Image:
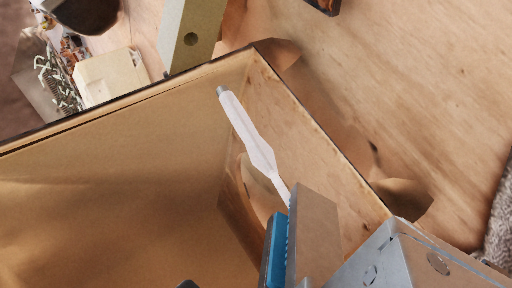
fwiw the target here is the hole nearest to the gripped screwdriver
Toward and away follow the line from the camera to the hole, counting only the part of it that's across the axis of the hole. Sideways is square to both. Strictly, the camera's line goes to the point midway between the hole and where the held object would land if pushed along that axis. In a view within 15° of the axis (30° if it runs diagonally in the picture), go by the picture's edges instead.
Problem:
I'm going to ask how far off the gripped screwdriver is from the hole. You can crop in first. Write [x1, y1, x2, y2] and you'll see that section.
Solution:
[150, 0, 300, 150]
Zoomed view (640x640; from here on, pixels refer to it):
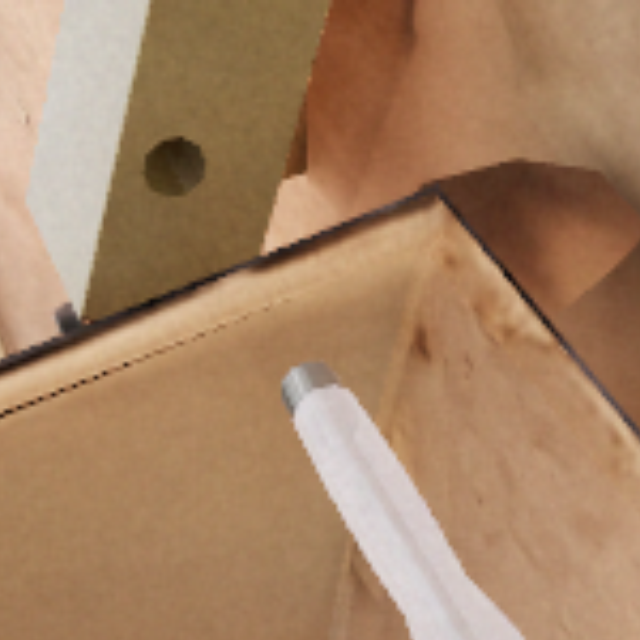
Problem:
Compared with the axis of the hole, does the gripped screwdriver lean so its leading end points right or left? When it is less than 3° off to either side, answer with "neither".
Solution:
neither
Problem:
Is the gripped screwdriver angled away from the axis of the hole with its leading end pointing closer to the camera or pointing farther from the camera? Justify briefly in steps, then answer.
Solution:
If it were straight, the gripped screwdriver would be seen about 38° from end-on
It's seen about 42° from end-on
Its tail end leans 42 - 38 = 4° farther from the camera, so its leading end points closer to the camera
=> Closer
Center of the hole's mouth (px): (174,167)
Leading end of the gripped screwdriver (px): (306,383)
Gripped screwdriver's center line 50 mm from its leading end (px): (440,603)
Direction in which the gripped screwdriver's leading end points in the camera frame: [-0.40, -0.66, 0.63]
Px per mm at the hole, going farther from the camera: 5.1
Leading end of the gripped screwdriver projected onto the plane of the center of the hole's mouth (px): (180,170)
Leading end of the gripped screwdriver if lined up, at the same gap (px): (300,381)
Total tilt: 4°
